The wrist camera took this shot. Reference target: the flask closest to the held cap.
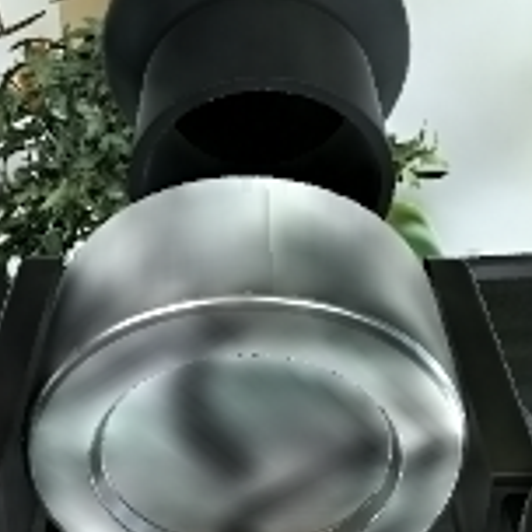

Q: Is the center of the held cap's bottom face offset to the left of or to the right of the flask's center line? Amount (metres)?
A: 0.0033 m left
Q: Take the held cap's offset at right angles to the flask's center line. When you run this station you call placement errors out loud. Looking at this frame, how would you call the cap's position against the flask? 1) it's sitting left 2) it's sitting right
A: 1
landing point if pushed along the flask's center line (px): (243, 190)
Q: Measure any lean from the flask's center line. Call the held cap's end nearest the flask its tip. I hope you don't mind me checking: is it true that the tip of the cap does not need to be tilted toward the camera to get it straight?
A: No
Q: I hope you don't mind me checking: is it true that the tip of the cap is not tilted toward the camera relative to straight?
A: Yes
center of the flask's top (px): (261, 189)
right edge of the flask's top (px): (397, 186)
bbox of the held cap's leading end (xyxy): [54, 173, 434, 457]
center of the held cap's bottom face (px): (244, 329)
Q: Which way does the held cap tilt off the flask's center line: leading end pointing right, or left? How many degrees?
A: 0°
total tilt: 3°
